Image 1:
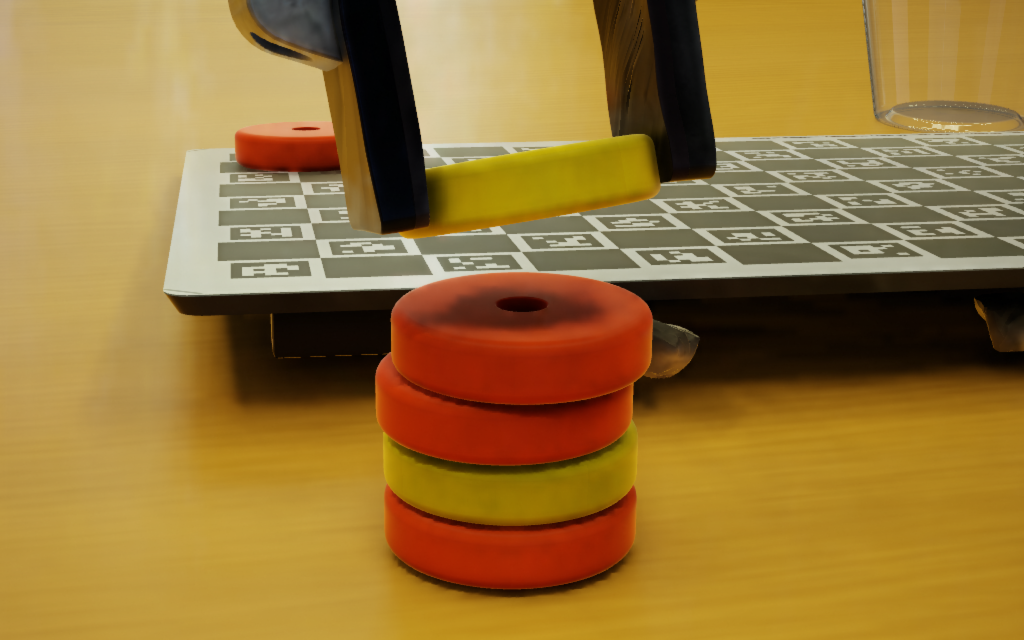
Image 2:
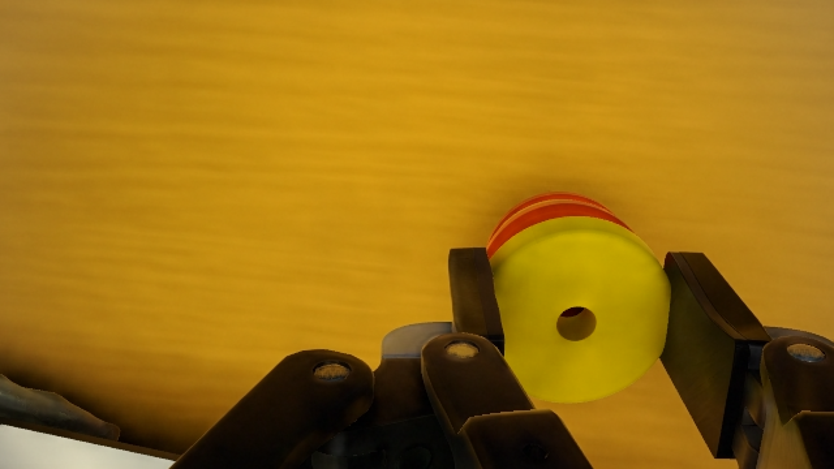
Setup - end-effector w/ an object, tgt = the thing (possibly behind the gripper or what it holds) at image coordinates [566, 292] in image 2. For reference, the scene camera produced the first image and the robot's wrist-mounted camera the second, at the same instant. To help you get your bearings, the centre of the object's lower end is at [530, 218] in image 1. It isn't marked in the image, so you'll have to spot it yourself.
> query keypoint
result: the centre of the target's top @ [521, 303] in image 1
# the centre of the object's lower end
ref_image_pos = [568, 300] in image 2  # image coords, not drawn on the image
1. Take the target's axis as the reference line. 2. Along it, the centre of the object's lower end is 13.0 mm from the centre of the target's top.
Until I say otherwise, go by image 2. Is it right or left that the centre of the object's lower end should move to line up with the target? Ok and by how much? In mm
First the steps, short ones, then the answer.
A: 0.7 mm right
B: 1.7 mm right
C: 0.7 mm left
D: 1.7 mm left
Leading end at [568, 300], target at [566, 292]
Gap along the axis ≈ 13.0 mm
Pushed straight on, it lands at [563, 286]
Its miss has a component of 3.3 px left
Scale that way ≈ 4.73 px/mm
Offset = 3.3 / 4.73 = 0.7 mm
Final answer: A
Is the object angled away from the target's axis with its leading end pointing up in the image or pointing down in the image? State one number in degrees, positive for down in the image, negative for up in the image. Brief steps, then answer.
Leading end at [568, 300]
10 mm back along its center line: [577, 326]
If it were straight, that would be at [573, 313]
The difference has a component of 13.7 px down in the image
At about 5.16 px/mm, that's 13.7 / 5.16 = 2.7 mm
Its rear end leans asin(2.7 / 10) = 16° that way, so its leading end points up in the image
Final answer: -16
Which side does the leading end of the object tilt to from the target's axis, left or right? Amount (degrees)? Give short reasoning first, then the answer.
Leading end at [568, 300]
10 mm back along its center line: [577, 326]
If it were straight, that would be at [573, 313]
The difference has a component of 4.9 px right
At about 5.38 px/mm, that's 4.9 / 5.38 = 0.9 mm
Its rear end leans asin(0.9 / 10) = 5° that way, so its leading end points left
Final answer: 5° left
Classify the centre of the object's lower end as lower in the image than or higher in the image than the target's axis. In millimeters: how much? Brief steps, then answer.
Leading end at [568, 300], target at [566, 292]
Gap along the axis ≈ 13.0 mm
Pushed straight on, it lands at [563, 286]
Its miss has a component of 6.2 px up in the image
Scale that way ≈ 4.57 px/mm
Offset = 6.2 / 4.57 = 1.4 mm
Final answer: 1.4 mm higher
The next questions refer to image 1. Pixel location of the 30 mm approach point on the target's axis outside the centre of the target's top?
[524, 98]
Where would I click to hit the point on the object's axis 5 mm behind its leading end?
[524, 183]
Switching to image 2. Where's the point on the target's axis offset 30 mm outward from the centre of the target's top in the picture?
[580, 330]
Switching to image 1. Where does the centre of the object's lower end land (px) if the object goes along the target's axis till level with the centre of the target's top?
[529, 306]
